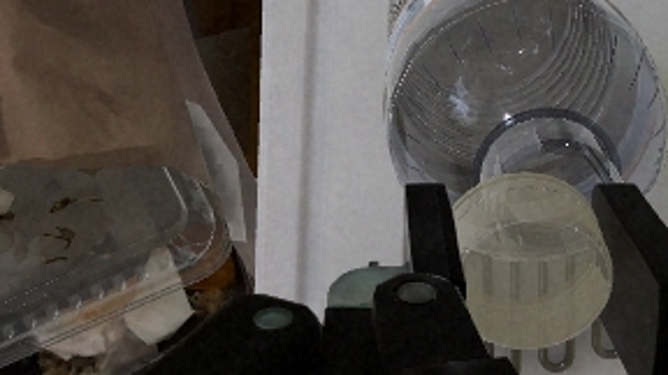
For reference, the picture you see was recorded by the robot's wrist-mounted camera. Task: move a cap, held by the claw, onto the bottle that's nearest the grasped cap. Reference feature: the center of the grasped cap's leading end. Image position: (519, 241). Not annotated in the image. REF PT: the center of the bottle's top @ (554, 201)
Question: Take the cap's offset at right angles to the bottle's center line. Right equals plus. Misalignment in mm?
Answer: -8.1 mm

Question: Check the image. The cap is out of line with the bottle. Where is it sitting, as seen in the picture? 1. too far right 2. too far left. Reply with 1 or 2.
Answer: 2

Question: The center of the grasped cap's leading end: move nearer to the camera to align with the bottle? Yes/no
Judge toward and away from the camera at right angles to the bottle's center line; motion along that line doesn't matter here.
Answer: yes

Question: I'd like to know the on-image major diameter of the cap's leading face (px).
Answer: 160

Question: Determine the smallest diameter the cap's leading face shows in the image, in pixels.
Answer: 132

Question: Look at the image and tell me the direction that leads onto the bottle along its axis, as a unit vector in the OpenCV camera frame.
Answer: [0.05, -0.28, 0.96]

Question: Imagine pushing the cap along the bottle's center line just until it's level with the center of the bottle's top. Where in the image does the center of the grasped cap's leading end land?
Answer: (514, 223)

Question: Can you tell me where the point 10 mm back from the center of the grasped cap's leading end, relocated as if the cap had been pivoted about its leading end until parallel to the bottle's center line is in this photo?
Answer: (526, 267)

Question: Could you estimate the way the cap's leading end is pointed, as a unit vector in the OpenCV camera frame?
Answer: [0.00, -0.41, 0.91]

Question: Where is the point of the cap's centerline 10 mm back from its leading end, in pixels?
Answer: (528, 275)

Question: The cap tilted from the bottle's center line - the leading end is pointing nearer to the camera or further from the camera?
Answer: nearer
